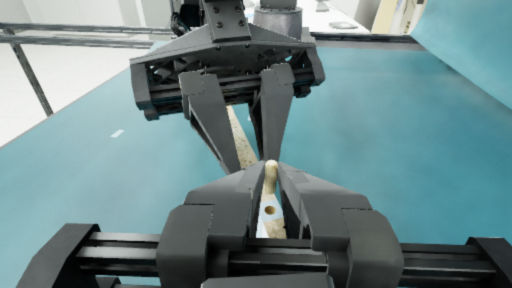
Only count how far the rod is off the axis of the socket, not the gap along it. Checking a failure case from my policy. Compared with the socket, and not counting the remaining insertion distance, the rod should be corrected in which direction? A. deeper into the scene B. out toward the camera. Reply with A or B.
B

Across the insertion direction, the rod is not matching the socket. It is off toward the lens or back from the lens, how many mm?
Back from the lens, 4.8 mm.
